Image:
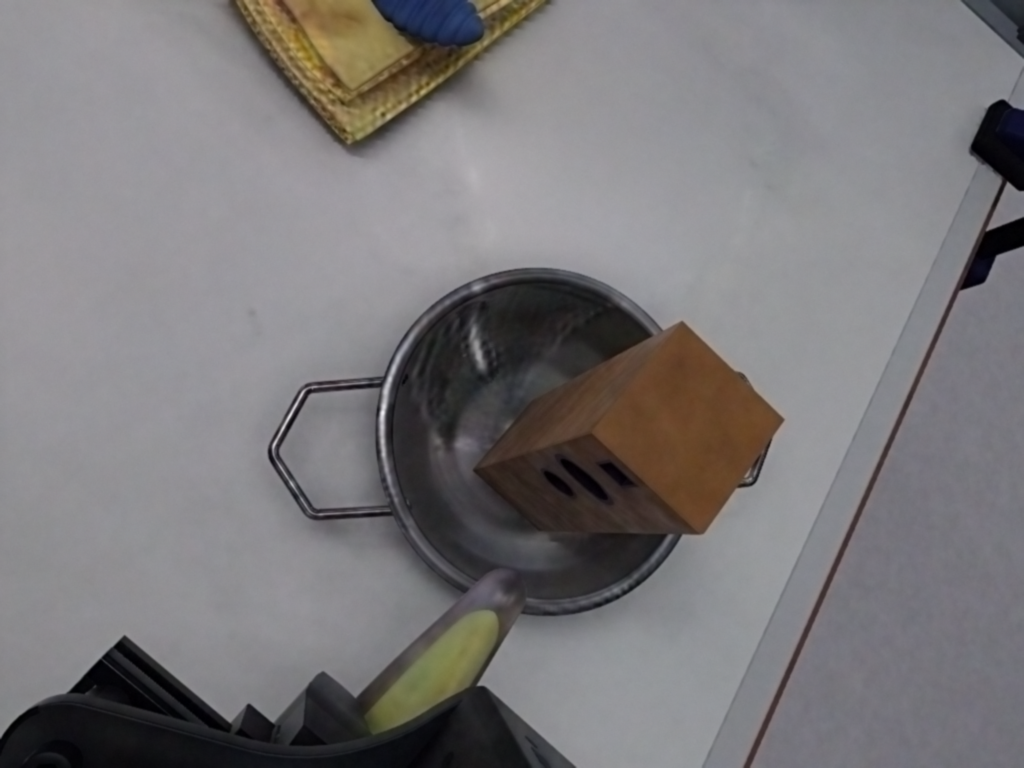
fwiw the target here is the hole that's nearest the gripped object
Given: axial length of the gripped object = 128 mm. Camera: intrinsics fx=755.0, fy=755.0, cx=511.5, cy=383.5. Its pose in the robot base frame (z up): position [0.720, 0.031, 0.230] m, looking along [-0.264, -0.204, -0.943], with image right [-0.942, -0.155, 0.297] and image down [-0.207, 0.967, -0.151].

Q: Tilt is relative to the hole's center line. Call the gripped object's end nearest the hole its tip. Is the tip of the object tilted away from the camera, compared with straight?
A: No
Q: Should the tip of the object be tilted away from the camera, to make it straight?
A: Yes
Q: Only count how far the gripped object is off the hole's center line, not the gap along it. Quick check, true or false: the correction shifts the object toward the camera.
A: True
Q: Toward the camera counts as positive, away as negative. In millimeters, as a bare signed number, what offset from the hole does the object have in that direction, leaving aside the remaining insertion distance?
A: -3
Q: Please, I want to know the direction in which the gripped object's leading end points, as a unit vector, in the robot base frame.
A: [-0.55, -0.83, 0.08]
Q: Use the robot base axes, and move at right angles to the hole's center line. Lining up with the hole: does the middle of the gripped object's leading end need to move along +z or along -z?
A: +z
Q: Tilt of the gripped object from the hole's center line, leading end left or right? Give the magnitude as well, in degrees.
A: Right, 3 degrees
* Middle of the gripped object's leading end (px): (519, 573)
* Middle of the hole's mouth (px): (584, 479)
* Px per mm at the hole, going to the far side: 1.3
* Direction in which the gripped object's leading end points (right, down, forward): [0.67, -0.70, 0.24]
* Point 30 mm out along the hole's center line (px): (497, 589)
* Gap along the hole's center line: 24 mm
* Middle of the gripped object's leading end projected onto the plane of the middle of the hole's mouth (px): (588, 487)
